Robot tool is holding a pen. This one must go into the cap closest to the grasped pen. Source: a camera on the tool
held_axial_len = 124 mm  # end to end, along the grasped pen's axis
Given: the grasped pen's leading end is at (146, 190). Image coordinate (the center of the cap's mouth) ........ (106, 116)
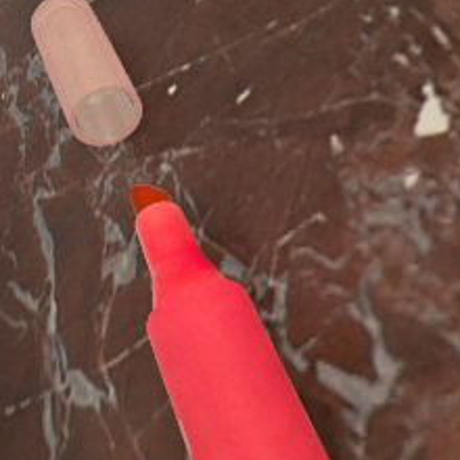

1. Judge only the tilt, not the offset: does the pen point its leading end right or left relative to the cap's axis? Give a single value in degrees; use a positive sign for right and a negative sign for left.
2
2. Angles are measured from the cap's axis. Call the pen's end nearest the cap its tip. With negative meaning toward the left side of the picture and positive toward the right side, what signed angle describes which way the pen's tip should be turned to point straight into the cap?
-2°
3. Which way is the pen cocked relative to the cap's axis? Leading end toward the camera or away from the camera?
Away
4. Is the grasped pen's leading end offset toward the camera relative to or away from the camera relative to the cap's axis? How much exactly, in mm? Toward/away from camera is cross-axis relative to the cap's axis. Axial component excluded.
4.7 mm toward
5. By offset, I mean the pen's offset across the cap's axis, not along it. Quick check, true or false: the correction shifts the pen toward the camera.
False
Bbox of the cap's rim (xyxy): [77, 92, 135, 140]
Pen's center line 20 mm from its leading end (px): (183, 280)
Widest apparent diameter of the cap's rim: 59 px
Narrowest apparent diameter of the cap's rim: 46 px
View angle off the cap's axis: 40°
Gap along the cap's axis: 26.2 mm
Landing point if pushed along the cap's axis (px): (103, 96)
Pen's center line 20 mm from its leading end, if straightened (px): (188, 281)
